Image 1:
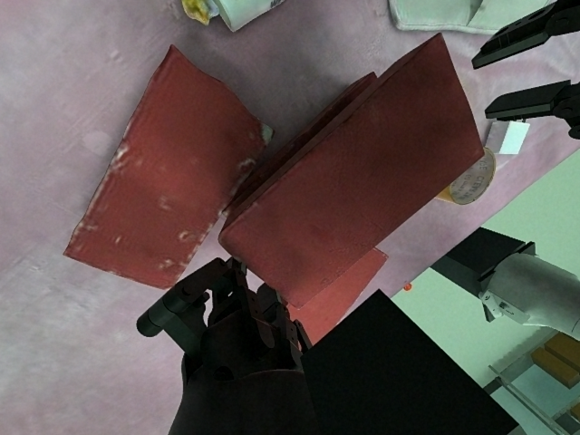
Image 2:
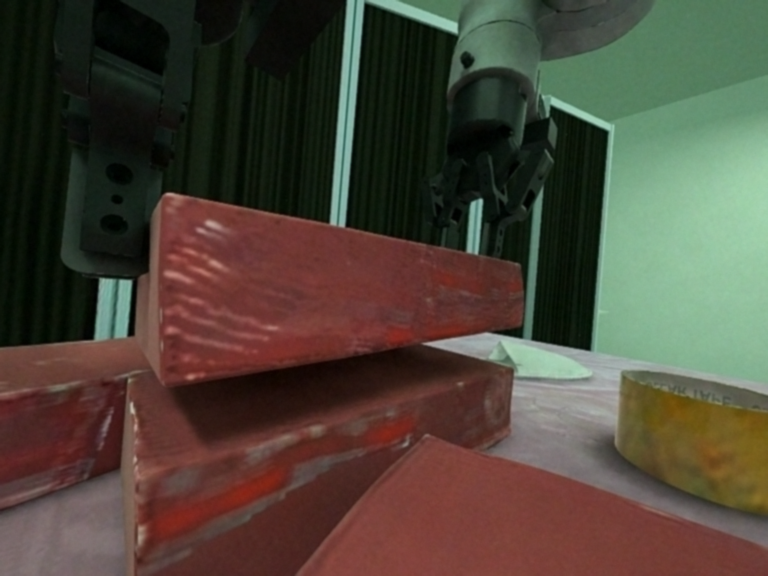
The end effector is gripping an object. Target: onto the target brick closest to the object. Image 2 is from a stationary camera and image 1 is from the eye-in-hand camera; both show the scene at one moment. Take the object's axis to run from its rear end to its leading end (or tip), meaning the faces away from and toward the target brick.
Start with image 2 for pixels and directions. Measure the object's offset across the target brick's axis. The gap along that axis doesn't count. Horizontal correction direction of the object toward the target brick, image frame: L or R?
L
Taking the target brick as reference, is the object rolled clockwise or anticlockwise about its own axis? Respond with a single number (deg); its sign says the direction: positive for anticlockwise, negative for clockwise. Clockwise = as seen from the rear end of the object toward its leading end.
+1.2
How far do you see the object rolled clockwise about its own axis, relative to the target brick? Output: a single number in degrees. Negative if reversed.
-1.2
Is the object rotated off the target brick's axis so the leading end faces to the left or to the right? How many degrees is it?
right, 3.7°
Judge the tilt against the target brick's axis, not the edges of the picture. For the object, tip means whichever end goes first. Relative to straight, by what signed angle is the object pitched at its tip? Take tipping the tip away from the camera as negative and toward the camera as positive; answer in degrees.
+1.7°
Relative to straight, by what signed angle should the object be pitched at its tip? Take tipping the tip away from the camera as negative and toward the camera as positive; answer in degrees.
-1.7°
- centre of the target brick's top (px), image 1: (323, 180)
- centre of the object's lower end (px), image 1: (336, 184)
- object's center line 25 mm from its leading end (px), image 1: (346, 188)
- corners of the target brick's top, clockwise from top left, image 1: (217, 210), (375, 67), (413, 154), (281, 268)
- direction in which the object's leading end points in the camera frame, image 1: [-0.18, -0.32, 0.93]
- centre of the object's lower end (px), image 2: (368, 332)
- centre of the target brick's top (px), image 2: (357, 367)
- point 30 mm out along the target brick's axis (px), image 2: (361, 324)
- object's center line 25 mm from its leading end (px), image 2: (369, 295)
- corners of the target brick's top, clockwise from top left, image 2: (127, 367), (410, 340), (517, 367), (136, 483)
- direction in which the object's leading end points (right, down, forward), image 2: [-0.01, 1.00, -0.02]
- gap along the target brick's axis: 25.3 mm
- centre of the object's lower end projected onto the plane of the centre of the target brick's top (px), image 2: (365, 368)
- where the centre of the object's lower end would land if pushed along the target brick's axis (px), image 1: (327, 181)
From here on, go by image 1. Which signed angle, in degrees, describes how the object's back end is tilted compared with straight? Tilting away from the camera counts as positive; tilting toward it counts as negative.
-4.1°
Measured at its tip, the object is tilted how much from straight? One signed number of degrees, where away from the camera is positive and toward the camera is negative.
+4.1°
